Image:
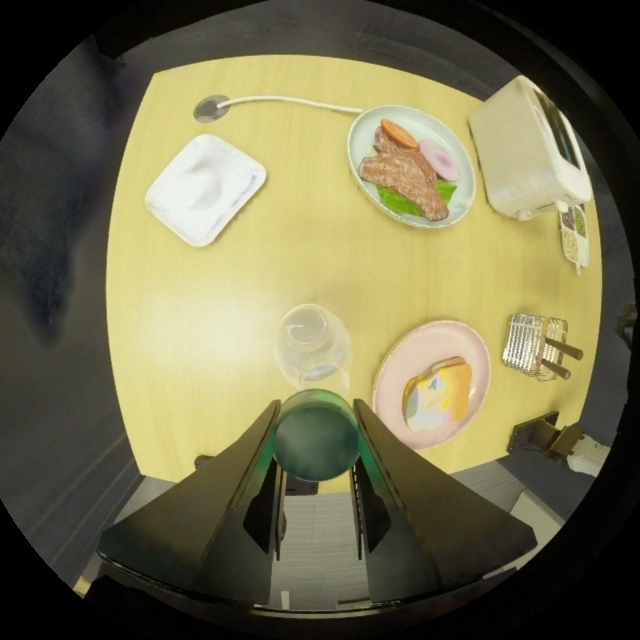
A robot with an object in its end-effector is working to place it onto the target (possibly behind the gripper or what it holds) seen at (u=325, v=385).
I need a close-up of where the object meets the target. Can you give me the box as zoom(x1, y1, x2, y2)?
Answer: zoom(240, 340, 380, 480)
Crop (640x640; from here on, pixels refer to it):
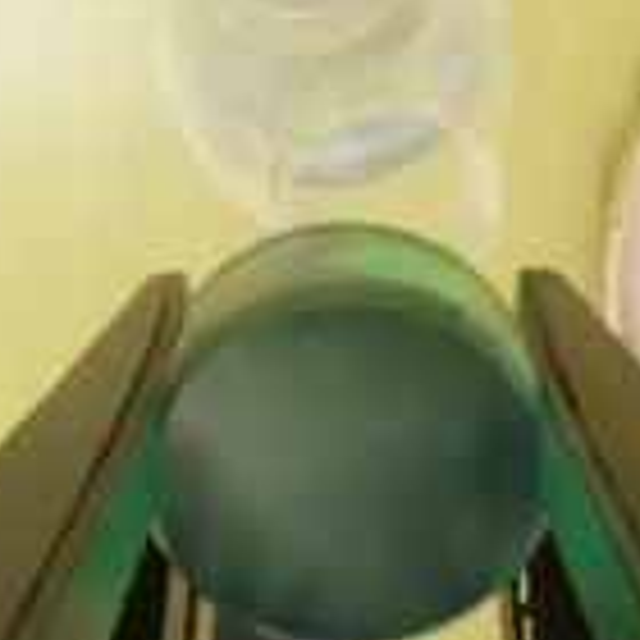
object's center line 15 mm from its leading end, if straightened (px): (364, 500)
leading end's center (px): (346, 400)
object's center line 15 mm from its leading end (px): (349, 467)
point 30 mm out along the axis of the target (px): (437, 342)
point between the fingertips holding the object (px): (346, 332)
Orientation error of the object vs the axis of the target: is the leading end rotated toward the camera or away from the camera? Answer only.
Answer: away
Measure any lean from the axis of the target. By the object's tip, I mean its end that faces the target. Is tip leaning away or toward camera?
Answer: away
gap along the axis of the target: 26.5 mm
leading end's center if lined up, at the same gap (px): (430, 323)
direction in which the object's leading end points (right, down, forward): [-0.03, 0.08, 1.00]
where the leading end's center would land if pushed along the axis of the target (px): (324, 273)
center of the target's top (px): (391, 209)
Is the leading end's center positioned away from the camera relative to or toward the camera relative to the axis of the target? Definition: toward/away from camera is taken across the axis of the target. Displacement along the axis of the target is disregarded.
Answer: away
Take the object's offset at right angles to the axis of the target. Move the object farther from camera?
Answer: No
